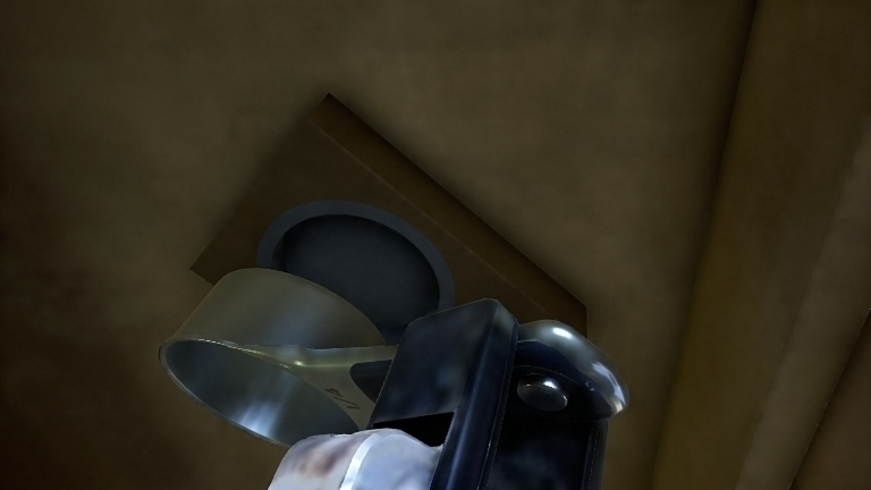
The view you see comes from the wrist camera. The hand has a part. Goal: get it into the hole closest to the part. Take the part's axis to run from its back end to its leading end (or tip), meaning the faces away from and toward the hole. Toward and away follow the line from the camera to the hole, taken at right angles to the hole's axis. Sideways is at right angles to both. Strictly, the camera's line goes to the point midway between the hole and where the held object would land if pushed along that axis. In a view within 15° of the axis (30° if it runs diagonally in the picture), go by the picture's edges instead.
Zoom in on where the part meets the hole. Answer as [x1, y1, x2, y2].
[190, 80, 600, 490]
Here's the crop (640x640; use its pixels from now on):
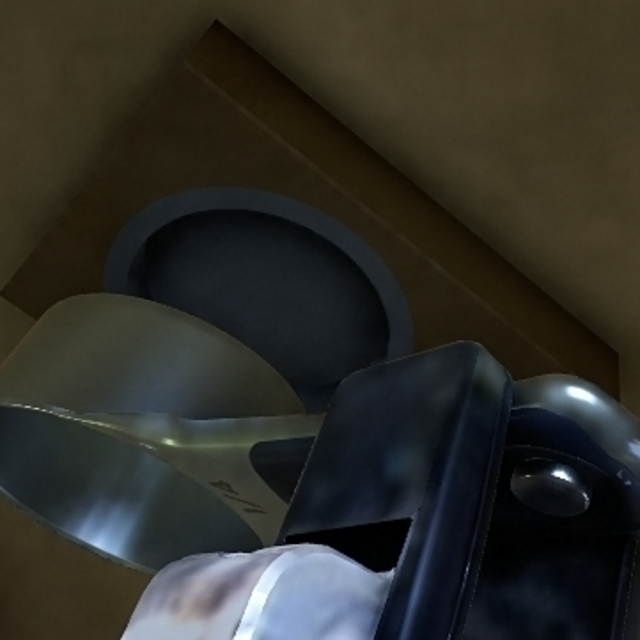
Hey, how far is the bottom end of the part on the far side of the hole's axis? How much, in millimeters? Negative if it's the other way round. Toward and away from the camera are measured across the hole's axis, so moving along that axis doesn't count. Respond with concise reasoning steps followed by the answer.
Leading end at (179, 383), hole at (256, 322)
Gap along the axis ≈ 27.1 mm
Pushed straight in, it lands at (224, 293)
Its miss has a component of 13.3 px nearer to the camera
Scale that way ≈ 3.49 px/mm
Offset = 13.3 / 3.49 = 3.8 mm
Final answer: -3.8
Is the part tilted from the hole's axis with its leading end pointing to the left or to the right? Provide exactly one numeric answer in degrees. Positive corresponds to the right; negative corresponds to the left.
3
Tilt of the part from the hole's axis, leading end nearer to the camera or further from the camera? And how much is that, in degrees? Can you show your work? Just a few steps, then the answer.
If it were straight, the part would be seen about 49° from end-on
It's seen about 65° from end-on
Its back end leans 65 - 49 = 16° further from the camera, so its leading end points nearer to the camera
Final answer: nearer, 16 degrees
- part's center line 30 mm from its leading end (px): (98, 530)
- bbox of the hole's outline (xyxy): [126, 208, 389, 417]
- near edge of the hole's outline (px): (303, 225)
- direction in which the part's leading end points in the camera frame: [0.31, -0.73, 0.61]
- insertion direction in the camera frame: [0.18, -0.59, 0.79]
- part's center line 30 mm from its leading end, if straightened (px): (114, 513)
